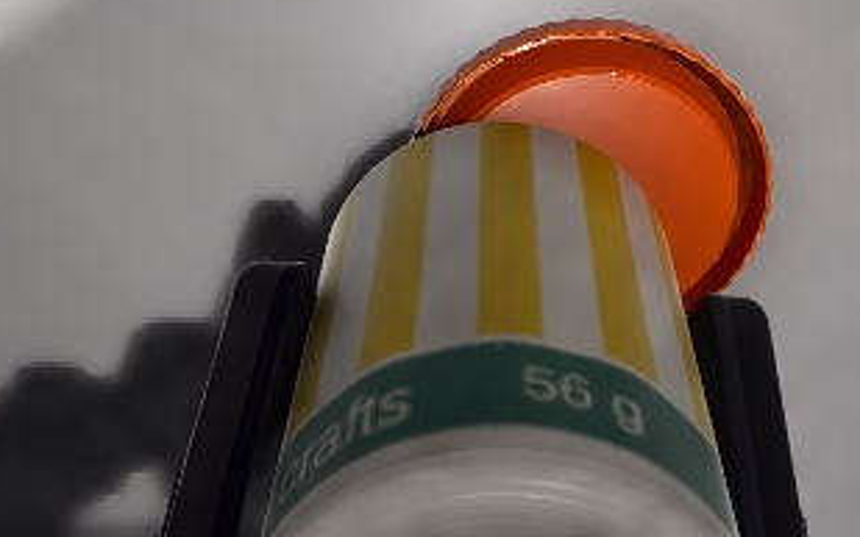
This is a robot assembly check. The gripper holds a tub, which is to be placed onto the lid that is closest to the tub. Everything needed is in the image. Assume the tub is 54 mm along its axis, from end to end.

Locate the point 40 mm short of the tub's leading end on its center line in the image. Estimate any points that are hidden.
(499, 525)

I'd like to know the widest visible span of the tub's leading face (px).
347 px

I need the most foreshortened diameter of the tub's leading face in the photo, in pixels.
307 px

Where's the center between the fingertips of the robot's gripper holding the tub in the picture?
(502, 299)

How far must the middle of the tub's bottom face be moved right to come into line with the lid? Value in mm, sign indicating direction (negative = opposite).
13.3

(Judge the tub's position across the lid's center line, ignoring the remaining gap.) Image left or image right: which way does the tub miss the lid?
Image left

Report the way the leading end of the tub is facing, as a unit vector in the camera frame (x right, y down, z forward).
[0.00, -0.29, 0.96]

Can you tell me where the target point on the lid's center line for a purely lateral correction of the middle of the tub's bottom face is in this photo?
(594, 238)

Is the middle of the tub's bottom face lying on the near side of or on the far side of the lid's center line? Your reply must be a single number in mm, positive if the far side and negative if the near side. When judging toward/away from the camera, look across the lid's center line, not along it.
5.6

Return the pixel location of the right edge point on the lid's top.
(741, 191)

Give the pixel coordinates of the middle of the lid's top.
(587, 209)

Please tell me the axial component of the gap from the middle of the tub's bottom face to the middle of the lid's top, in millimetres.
7.2 mm

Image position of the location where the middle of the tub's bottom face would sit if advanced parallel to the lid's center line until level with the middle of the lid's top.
(496, 253)

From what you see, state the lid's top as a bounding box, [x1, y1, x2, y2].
[435, 68, 740, 331]

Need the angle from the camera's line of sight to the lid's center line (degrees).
33°

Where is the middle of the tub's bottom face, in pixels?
(497, 285)

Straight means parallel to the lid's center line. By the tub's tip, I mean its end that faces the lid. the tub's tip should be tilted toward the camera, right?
yes
